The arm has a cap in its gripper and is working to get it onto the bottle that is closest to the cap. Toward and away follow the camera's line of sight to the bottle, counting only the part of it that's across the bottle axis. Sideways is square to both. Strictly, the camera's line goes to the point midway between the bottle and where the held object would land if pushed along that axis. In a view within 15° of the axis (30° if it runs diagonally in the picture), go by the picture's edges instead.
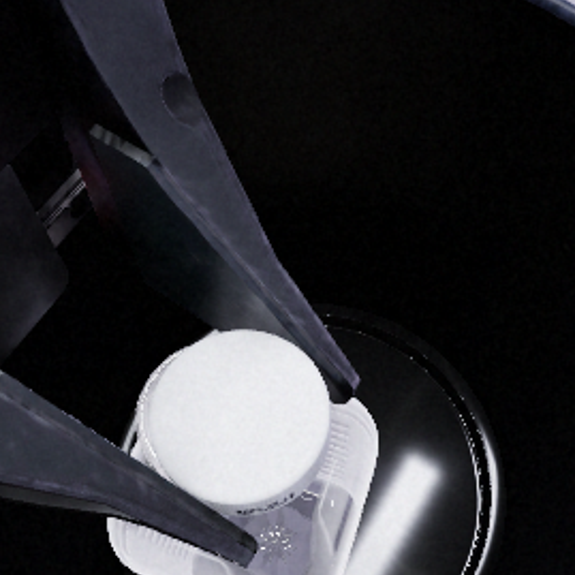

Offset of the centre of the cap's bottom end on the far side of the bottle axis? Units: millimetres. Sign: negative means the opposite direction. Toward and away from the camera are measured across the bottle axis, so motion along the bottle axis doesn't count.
-8.6
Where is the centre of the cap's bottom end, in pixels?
[245, 428]
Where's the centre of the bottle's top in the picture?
[210, 406]
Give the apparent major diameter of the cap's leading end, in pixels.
173 px
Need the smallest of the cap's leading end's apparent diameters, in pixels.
163 px
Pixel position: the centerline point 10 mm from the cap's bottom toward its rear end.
[239, 414]
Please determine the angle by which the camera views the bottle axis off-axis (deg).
22.2°
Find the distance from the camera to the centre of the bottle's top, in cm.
14.9 cm
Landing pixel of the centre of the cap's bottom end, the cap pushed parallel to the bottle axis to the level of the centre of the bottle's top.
[245, 428]
